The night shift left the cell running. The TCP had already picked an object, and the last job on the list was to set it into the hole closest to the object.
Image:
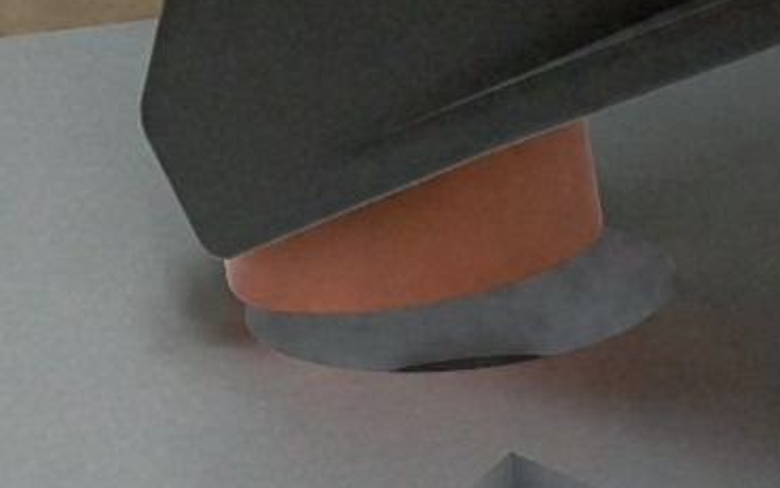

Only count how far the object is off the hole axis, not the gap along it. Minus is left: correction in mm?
2.9 mm
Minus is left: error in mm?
-2.9 mm
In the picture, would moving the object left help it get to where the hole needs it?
No
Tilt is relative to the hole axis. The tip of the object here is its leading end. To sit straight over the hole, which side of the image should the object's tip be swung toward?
Left
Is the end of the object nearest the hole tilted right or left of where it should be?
right
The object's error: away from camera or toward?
Away from the camera.
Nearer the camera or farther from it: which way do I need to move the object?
Nearer the camera.
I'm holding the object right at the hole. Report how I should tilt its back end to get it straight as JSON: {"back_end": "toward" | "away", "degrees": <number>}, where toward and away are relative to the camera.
{"back_end": "toward", "degrees": 5}
